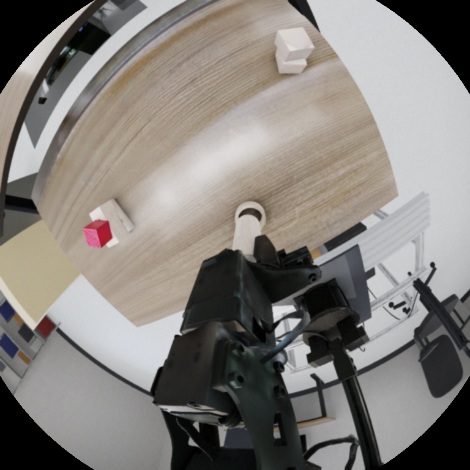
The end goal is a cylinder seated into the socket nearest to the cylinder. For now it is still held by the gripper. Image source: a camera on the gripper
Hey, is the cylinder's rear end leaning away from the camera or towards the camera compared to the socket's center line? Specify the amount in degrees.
Towards, 1 deg
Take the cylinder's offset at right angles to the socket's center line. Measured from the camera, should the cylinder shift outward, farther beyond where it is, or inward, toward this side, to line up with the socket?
Inward
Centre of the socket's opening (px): (250, 219)
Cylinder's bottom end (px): (247, 225)
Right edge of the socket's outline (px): (262, 219)
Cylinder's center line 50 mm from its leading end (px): (247, 244)
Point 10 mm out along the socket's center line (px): (250, 222)
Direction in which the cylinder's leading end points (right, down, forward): [0.07, -0.43, 0.90]
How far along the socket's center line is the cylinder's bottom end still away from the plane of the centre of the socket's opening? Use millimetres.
Can't tell exactly from this far: roughly 10 to 35 mm. A closer look would help.
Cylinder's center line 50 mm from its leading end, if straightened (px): (248, 245)
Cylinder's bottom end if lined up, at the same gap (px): (250, 223)
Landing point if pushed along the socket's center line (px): (247, 221)
